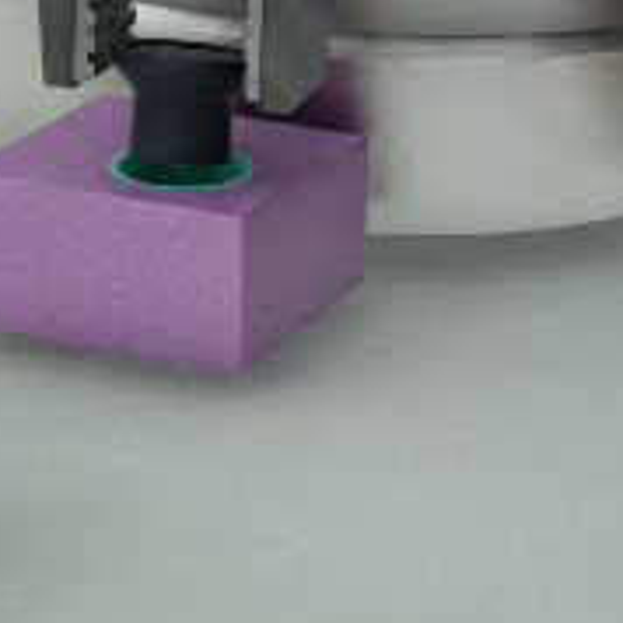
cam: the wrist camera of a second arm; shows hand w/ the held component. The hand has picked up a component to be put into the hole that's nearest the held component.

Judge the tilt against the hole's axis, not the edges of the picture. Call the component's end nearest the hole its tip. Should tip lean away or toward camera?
away

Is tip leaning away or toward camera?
toward

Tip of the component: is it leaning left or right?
Left.

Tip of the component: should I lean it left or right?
Right.

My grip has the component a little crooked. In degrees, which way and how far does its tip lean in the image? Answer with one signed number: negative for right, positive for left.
3.8°
